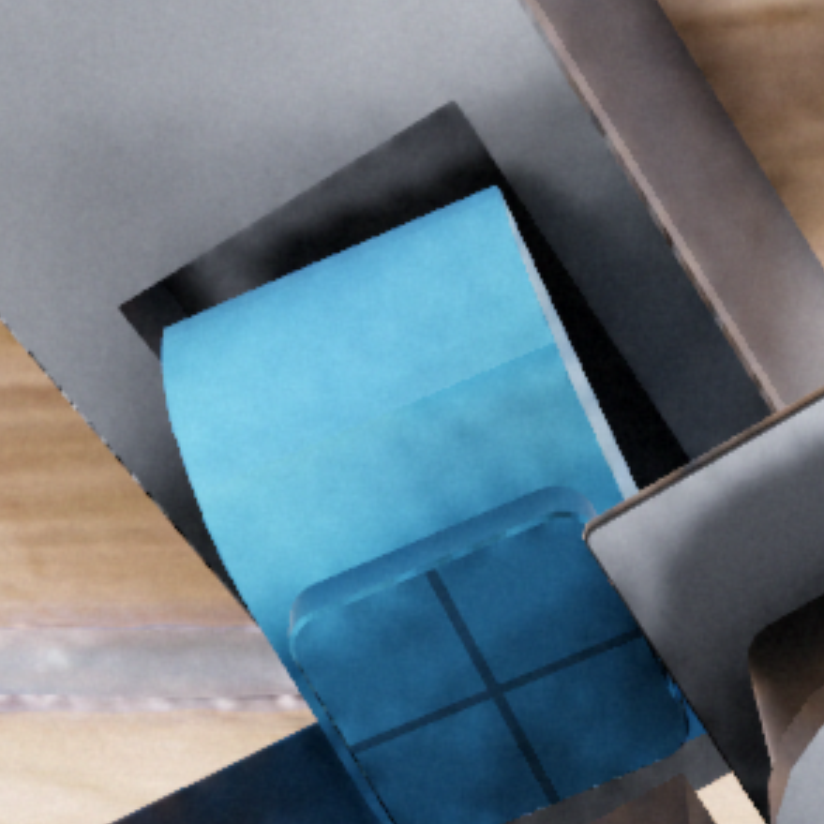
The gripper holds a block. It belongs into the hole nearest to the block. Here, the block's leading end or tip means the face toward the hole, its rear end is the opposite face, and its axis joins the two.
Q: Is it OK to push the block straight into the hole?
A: Not yet. Roll the block 8° anticlockwise, as seen from its rear end. Move the block 3 mm toward the viewer. Then slide it straight in.
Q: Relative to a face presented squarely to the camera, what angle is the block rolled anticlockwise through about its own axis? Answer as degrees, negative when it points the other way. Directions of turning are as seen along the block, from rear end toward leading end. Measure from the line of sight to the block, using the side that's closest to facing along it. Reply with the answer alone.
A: 19
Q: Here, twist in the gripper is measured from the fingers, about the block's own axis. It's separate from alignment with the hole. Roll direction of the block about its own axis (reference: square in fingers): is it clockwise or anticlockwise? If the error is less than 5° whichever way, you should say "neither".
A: clockwise
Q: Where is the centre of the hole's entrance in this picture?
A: (441, 422)
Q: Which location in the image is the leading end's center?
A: (442, 474)
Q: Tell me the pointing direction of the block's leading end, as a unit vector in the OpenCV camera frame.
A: [-0.12, -0.42, 0.90]
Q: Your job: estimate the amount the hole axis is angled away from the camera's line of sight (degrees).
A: 27
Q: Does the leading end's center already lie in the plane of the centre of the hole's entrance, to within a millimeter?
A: no
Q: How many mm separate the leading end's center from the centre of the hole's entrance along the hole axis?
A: 5 mm
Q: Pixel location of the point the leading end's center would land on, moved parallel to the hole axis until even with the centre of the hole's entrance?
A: (440, 451)
